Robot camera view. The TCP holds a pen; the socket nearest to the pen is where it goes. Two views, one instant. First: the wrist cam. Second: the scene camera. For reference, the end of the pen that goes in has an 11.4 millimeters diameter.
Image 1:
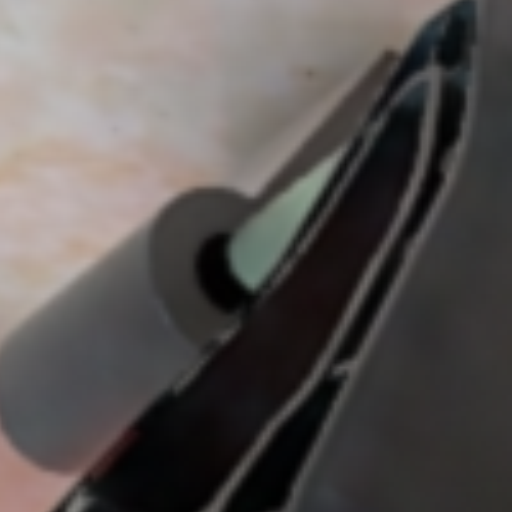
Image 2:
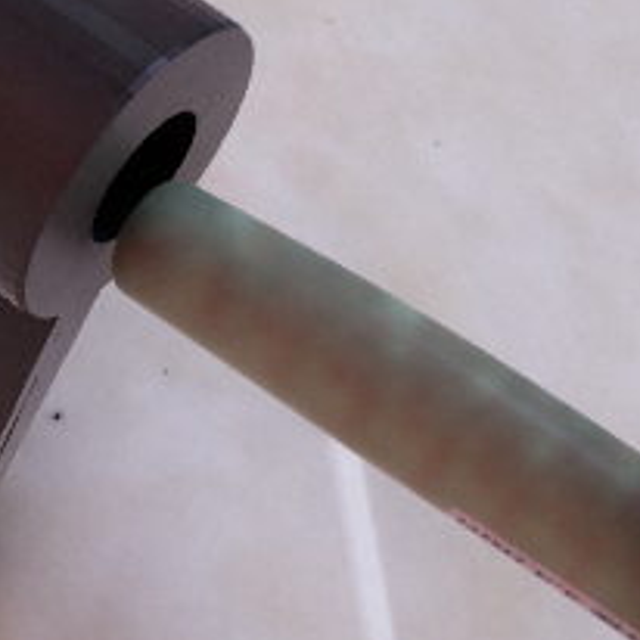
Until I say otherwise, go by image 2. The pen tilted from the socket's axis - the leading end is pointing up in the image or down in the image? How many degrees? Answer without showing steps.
Down, 6°
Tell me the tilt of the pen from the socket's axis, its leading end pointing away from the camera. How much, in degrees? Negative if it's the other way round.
+3
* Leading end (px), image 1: (255, 260)
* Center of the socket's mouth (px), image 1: (233, 274)
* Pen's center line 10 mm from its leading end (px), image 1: (290, 238)
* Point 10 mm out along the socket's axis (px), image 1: (272, 247)
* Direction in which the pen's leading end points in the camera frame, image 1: [-0.44, 0.50, 0.74]
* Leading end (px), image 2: (139, 227)
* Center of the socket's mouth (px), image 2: (145, 178)
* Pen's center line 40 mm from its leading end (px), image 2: (597, 521)
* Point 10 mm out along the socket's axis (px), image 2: (250, 257)
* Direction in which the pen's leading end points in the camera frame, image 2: [-0.80, -0.54, 0.27]
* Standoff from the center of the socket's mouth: 1.7 mm
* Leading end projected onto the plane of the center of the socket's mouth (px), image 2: (122, 214)
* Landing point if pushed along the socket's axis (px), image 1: (249, 264)
